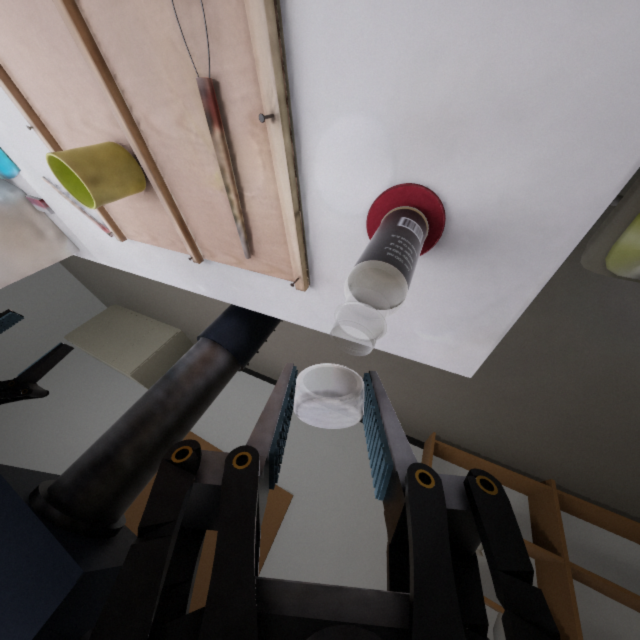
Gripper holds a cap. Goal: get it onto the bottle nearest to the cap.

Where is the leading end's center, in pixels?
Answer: [329, 383]
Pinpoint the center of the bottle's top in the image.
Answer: [352, 338]
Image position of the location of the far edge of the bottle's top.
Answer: [346, 350]
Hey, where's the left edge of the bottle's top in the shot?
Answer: [331, 328]
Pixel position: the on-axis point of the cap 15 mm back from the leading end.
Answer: [328, 405]
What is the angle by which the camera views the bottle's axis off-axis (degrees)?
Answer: 53.6
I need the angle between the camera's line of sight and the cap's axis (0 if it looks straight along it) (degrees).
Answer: 57.2
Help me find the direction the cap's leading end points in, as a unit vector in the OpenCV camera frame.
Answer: [0.09, -0.66, 0.75]
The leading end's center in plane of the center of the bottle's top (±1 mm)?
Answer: no
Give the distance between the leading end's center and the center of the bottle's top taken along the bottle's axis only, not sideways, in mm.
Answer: 37.8
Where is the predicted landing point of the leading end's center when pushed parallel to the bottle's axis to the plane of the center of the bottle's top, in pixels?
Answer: [350, 339]
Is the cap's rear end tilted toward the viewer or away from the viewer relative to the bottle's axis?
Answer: toward
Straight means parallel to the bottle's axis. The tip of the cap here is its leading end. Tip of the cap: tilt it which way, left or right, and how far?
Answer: 18.8° to the right
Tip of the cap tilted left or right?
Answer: Left
